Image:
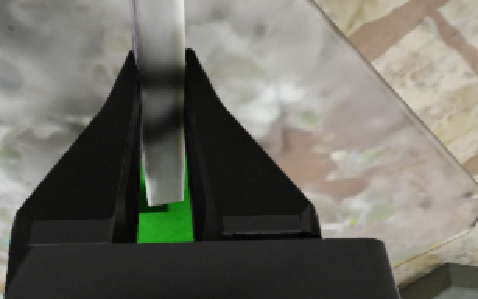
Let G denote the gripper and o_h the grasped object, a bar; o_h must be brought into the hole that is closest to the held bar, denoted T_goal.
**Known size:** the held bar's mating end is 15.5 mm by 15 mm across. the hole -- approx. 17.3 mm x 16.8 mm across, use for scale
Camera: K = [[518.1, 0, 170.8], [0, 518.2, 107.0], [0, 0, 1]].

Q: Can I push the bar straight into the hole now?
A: No. Twist the bar 7 deg clockwise, as seen from its back end. Shift the bar 5.8 mm left. Then guide it straight in.
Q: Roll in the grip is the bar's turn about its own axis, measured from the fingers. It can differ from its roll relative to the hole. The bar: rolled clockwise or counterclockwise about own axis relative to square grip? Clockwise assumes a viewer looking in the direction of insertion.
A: Counterclockwise
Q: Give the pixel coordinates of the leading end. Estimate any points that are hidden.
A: (163, 188)
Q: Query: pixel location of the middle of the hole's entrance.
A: (150, 194)
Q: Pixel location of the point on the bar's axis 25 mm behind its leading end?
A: (162, 156)
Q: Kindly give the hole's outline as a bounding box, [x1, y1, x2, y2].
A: [130, 175, 170, 214]
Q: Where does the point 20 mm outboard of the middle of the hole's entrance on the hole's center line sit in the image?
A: (148, 170)
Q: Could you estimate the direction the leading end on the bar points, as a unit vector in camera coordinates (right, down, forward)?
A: [0.01, 0.62, 0.79]
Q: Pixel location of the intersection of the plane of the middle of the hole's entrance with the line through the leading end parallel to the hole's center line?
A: (163, 194)
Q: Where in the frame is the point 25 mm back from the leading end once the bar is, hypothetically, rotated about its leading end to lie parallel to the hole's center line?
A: (162, 156)
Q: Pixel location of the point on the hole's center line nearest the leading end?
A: (149, 188)
